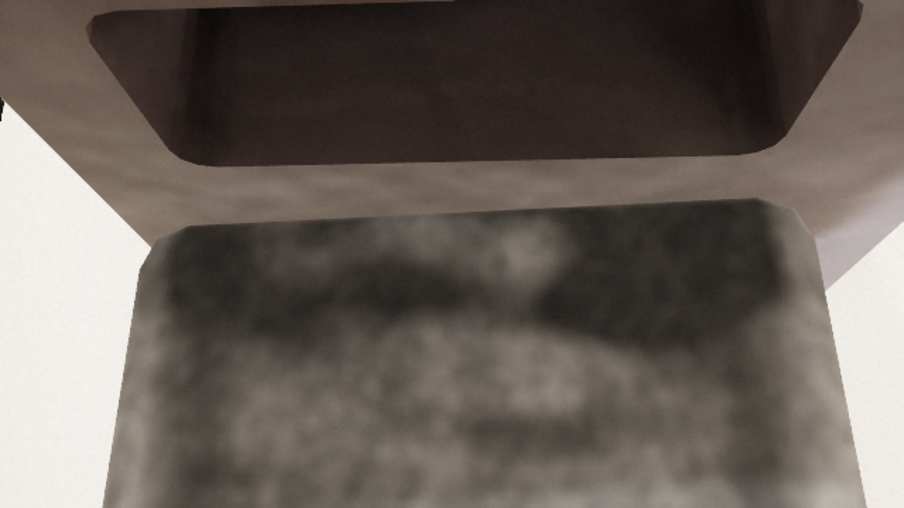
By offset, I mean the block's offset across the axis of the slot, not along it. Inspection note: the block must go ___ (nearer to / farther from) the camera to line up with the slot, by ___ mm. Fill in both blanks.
Nearer to, 11 mm

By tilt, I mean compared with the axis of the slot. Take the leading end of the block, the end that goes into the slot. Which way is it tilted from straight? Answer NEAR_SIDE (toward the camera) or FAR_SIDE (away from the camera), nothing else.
FAR_SIDE

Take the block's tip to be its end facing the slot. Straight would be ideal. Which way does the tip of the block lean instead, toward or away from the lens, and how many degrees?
Away from the lens, 3.4°

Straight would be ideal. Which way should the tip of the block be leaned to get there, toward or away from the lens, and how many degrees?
Toward the lens, 3.4°

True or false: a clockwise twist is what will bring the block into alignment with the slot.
True
